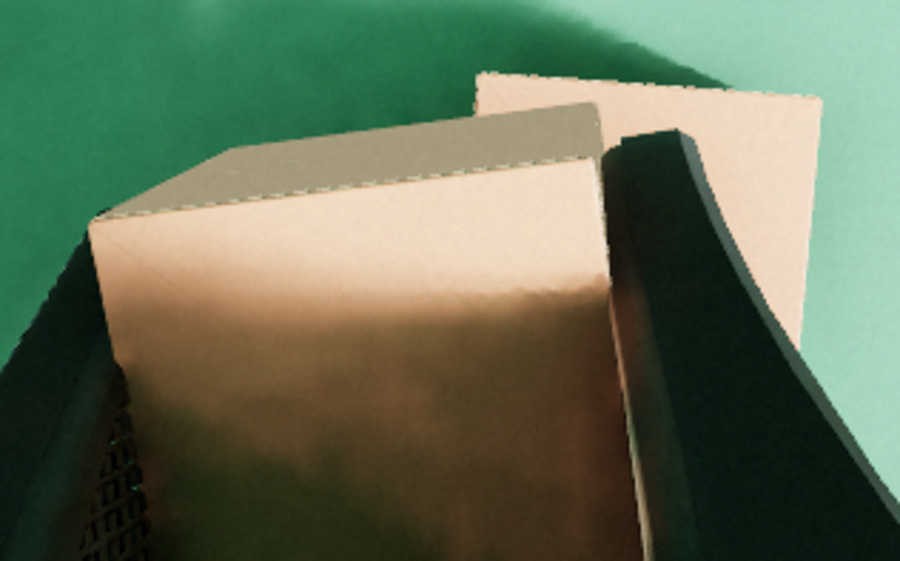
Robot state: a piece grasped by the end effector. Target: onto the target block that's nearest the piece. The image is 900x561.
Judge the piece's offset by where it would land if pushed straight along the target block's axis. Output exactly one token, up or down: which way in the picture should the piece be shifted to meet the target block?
up
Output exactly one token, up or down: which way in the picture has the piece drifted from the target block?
down
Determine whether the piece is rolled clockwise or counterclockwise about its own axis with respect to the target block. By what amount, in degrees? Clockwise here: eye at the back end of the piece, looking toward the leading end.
counterclockwise, 12°
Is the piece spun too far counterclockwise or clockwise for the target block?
Counterclockwise
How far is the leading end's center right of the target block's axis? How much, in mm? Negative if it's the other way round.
-17.4
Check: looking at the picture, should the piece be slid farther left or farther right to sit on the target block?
Farther right
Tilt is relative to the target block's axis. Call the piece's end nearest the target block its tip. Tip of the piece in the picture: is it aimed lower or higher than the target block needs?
higher
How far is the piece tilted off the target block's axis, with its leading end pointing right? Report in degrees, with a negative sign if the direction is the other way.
4
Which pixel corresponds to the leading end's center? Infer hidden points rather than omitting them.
(436, 300)
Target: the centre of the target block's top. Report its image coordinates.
(636, 250)
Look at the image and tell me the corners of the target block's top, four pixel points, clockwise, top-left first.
(475, 70), (825, 95), (794, 426), (452, 401)
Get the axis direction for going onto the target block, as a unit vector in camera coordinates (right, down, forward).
[0.02, -0.08, 1.00]
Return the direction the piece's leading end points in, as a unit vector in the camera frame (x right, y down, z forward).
[0.09, -0.19, 0.98]
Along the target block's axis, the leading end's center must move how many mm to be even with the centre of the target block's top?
Hard to tell when looking along the axis: roughly 6 to 18 mm. A side view would help.
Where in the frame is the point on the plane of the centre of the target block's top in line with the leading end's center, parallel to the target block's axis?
(441, 284)
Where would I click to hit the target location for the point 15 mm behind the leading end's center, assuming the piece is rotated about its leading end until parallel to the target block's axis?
(424, 333)
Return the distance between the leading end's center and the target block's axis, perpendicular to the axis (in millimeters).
17.7 mm
